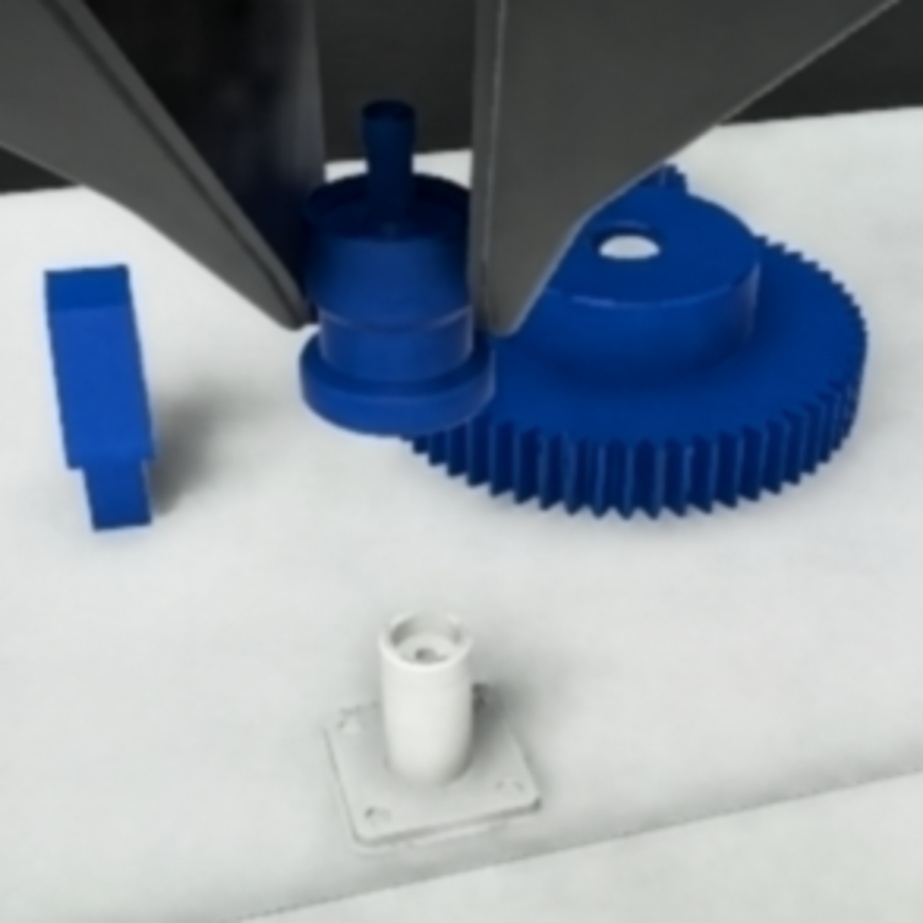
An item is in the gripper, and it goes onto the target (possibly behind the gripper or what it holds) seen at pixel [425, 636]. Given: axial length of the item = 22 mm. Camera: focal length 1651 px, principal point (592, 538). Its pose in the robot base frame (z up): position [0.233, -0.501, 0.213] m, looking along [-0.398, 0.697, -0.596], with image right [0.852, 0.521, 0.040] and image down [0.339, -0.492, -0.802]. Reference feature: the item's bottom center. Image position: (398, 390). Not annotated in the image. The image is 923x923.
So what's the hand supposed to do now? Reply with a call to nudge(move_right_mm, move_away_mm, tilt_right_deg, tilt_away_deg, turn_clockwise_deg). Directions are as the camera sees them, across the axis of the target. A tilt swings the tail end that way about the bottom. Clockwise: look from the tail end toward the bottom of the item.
nudge(1.6, 9.8, 0, -2, 0)

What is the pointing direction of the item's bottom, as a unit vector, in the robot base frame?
[0.02, -0.03, -1.00]

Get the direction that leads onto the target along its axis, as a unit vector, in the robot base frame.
[0.00, 0.00, -1.00]

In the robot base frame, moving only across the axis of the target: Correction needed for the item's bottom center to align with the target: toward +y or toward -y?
+y

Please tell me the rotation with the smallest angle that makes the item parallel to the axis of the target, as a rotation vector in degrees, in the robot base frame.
[2, 1, 0]
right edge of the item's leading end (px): (494, 388)
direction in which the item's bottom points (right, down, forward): [-0.03, 0.82, 0.57]

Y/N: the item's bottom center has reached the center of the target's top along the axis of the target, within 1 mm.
no
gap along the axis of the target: 32.2 mm
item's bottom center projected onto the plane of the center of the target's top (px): (409, 711)
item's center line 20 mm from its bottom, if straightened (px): (389, 134)
